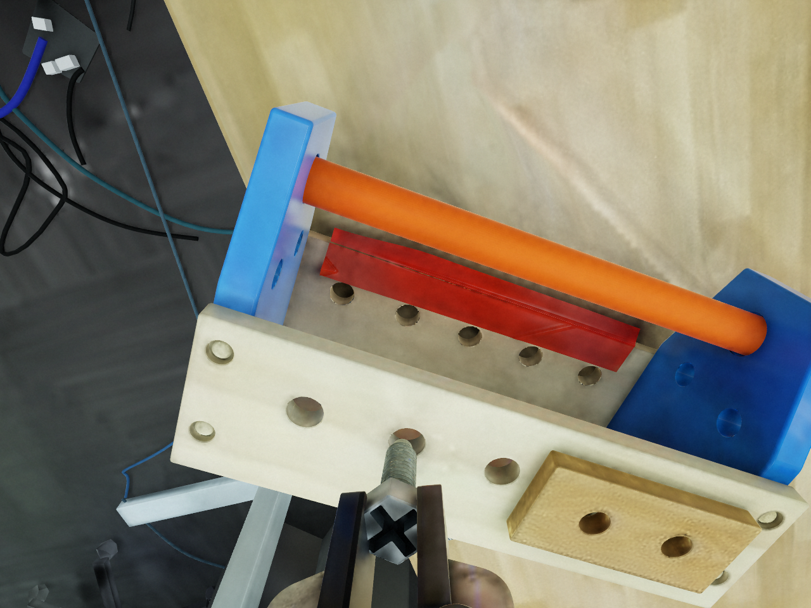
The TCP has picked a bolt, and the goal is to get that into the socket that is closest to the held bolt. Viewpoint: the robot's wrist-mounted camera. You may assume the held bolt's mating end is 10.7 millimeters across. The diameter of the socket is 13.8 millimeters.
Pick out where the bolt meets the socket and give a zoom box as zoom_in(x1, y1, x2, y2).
zoom_in(330, 350, 520, 540)
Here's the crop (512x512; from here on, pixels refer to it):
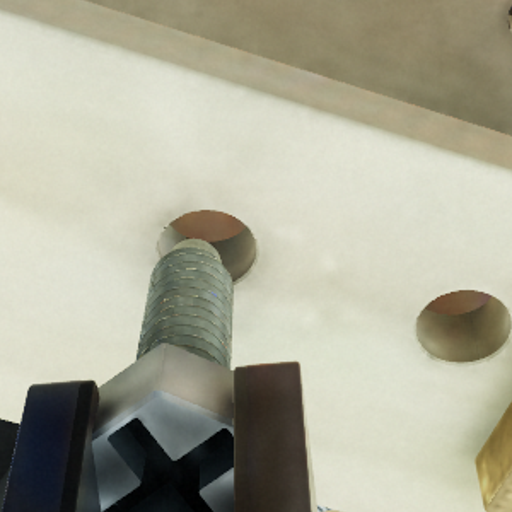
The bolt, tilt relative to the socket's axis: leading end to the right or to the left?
Right
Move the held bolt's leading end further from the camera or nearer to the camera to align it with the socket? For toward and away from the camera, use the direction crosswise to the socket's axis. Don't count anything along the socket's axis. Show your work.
Leading end at [194, 262], socket at [207, 250]
Gap along the axis ≈ 7.6 mm
Pushed straight in, it lands at [195, 225]
Its miss has a component of 24.8 px nearer to the camera
Scale that way ≈ 5.58 px/mm
Offset = 24.8 / 5.58 = 4.4 mm
So: Further
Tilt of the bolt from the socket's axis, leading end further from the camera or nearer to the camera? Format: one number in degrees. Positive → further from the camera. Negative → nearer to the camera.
17
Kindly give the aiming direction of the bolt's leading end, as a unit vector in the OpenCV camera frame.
[0.04, -0.13, 0.99]
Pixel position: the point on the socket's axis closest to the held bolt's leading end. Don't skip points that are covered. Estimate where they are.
[206, 288]
